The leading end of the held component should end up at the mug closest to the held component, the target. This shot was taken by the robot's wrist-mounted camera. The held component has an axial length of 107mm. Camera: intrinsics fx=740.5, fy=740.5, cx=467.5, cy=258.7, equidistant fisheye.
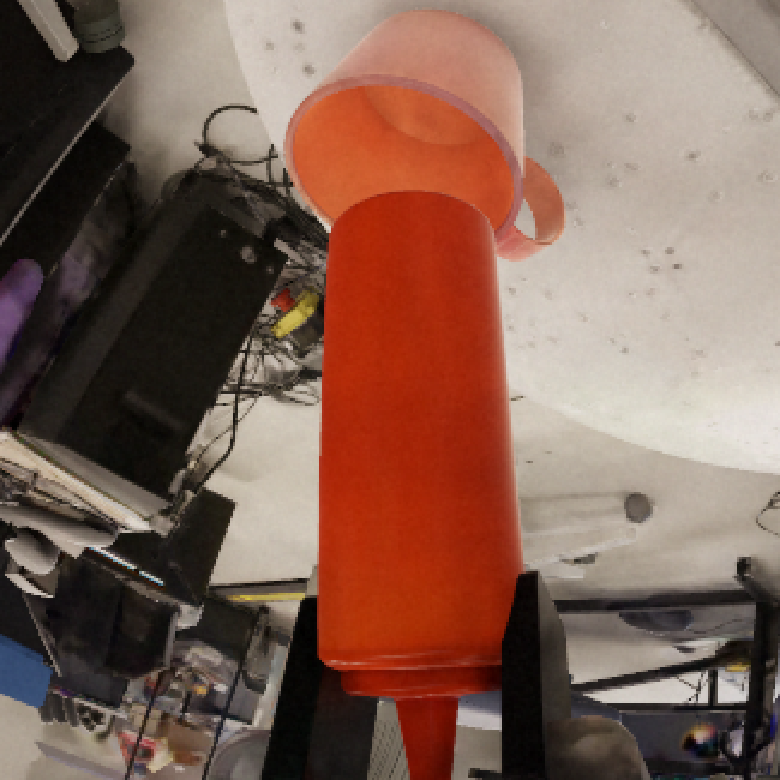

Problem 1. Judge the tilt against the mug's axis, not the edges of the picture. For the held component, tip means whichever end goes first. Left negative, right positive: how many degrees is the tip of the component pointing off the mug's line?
-16°

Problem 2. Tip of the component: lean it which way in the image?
Right

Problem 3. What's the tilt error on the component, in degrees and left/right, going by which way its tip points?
16° left

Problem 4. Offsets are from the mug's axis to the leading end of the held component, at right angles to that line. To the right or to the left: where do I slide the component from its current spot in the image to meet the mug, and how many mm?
To the left, 6 mm

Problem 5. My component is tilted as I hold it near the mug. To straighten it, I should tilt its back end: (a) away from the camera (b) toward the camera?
b

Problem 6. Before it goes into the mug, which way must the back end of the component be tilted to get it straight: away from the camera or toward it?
The back end must be tilted 3° toward the camera.

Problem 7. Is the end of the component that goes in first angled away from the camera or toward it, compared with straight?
toward

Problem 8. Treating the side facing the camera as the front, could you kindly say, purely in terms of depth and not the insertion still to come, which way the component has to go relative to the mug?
Toward the back
